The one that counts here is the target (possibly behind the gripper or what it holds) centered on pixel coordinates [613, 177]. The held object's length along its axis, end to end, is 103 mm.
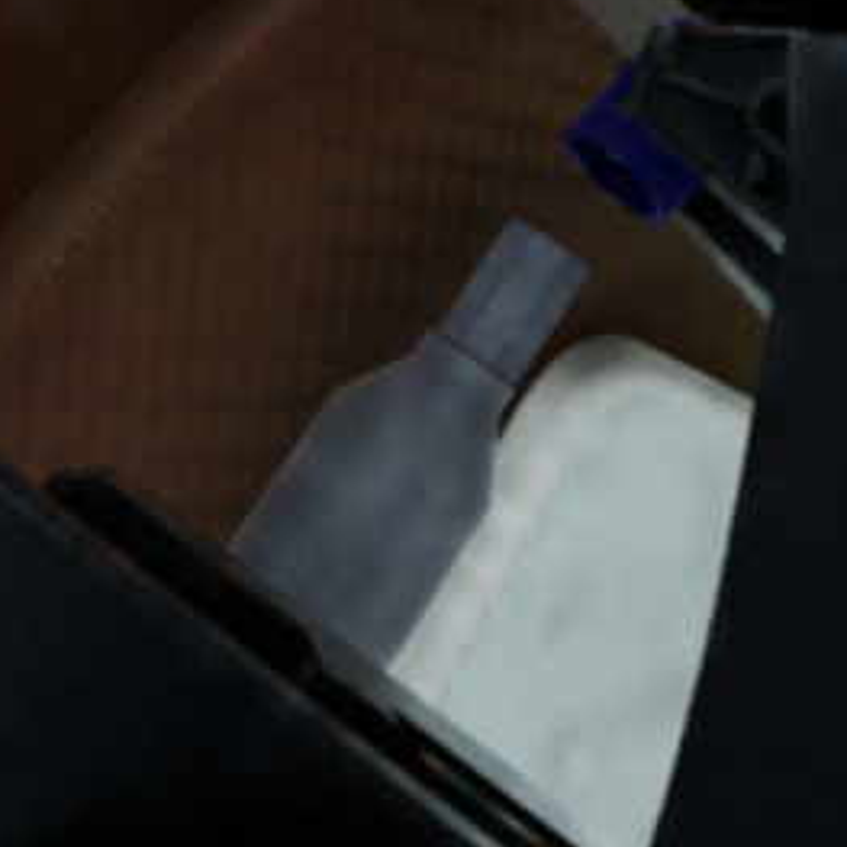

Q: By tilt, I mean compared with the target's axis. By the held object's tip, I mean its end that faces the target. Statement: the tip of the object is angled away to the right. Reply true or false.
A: false

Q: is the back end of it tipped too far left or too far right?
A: right

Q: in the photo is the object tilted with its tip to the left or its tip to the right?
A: left

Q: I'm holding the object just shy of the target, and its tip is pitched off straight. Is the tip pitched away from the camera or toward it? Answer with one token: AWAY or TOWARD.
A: TOWARD

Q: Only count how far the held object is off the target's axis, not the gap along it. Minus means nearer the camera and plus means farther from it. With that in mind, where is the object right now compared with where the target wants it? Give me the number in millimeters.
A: +10 mm

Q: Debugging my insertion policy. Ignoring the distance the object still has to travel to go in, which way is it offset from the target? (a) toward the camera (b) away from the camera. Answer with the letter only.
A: b
